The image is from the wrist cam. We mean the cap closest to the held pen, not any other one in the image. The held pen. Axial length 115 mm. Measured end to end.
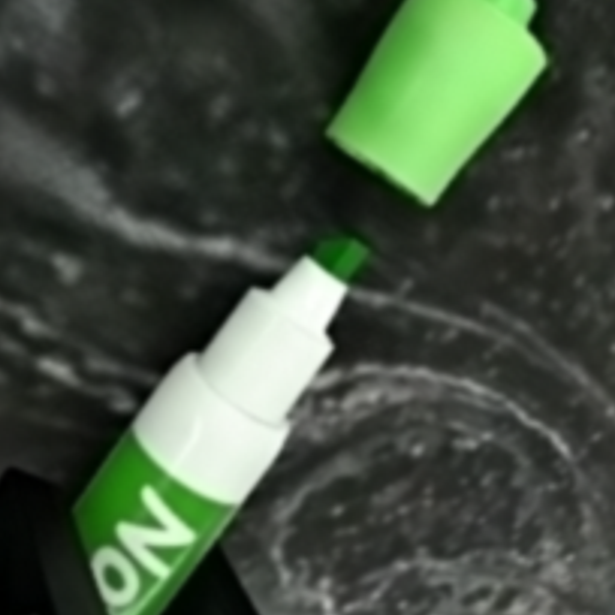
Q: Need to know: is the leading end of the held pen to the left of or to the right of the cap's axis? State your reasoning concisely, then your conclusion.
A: Leading end at (355,240), cap at (377,170)
Gap along the axis ≈ 8.3 mm
Pushed straight in, it lands at (395,182)
Its miss has a component of 21.9 px right
Scale that way ≈ 8.4 px/mm
Offset = 21.9 / 8.4 = 2.6 mm
So: right
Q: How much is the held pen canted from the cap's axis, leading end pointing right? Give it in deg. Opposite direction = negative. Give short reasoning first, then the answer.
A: Leading end at (355,240)
50 mm back along its center line: (126,555)
If it were straight, that would be at (140,558)
The difference has a component of 12.9 px left
At about 7.83 px/mm, that's 12.9 / 7.83 = 1.6 mm
Its tail end leans asin(1.6 / 50) = 2° that way, so its leading end points right
So: 2
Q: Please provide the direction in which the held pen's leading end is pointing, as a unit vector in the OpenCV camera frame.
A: [0.59, -0.80, 0.06]
